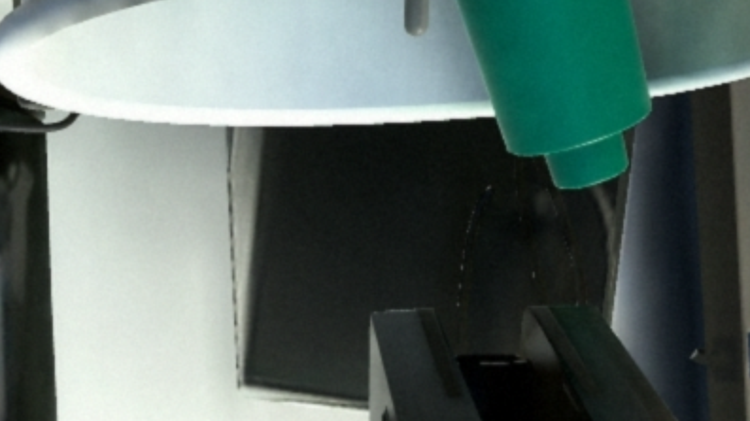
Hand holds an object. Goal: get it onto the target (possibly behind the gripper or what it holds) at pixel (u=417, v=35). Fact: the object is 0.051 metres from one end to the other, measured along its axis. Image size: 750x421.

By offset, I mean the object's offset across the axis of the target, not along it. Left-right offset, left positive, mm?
-4.8 mm

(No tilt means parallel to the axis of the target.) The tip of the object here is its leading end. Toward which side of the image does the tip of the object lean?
Right

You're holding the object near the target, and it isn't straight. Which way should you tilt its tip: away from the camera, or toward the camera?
away
